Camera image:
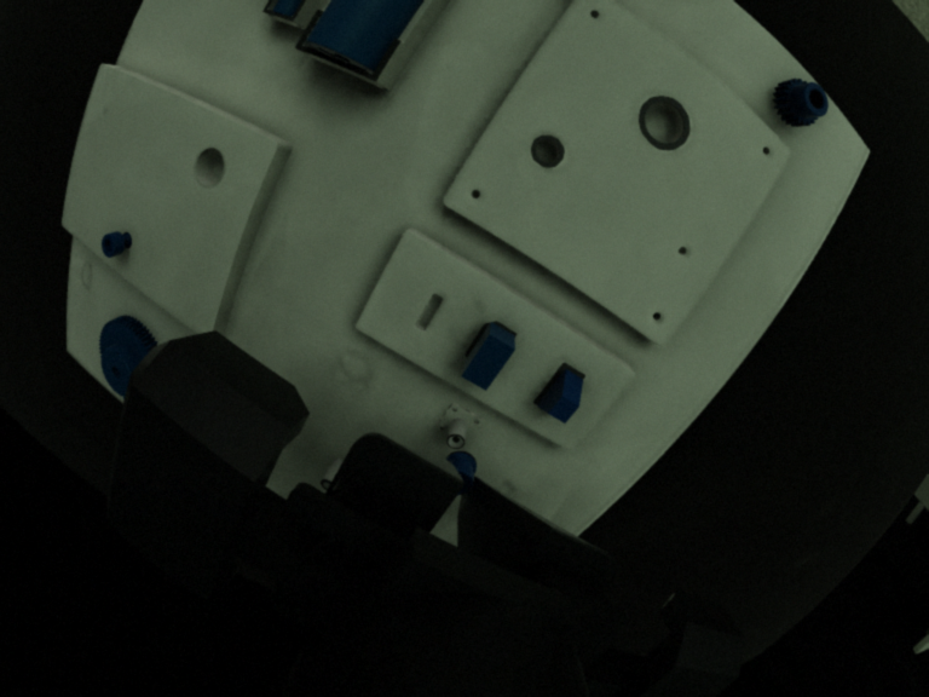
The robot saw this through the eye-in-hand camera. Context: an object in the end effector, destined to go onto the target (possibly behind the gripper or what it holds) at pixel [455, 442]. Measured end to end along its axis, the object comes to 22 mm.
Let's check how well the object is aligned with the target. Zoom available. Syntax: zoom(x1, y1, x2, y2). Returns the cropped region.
zoom(400, 390, 530, 520)
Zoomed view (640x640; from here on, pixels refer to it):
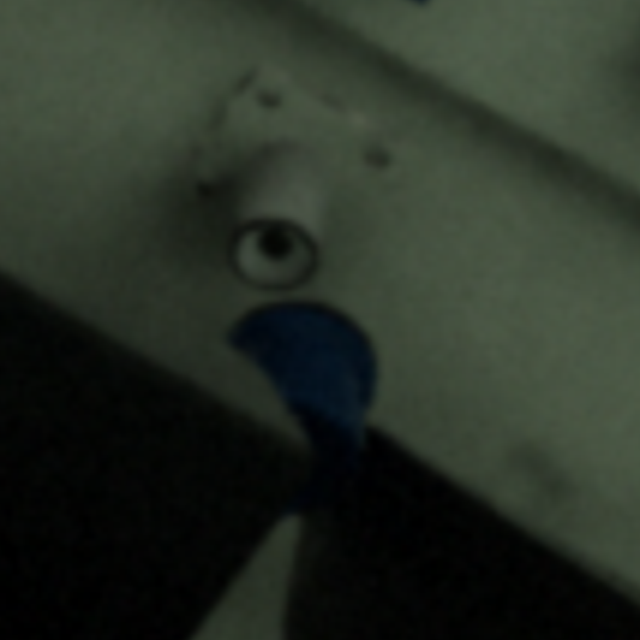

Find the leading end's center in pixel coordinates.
[298, 363]

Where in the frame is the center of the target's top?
[272, 258]

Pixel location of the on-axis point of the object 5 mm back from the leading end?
[293, 393]

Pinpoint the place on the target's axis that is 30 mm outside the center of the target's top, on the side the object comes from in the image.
[228, 468]

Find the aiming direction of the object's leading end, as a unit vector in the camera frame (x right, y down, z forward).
[0.09, -0.28, 0.96]

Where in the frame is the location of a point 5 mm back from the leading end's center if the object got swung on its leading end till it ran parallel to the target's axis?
[292, 397]

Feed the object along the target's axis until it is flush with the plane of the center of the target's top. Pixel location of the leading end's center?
[308, 308]

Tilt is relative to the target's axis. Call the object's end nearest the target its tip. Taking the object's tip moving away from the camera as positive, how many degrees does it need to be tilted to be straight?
-6°

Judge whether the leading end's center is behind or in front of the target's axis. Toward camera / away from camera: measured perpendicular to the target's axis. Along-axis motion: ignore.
behind

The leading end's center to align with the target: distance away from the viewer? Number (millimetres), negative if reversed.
-5.0

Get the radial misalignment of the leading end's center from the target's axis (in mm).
6.5
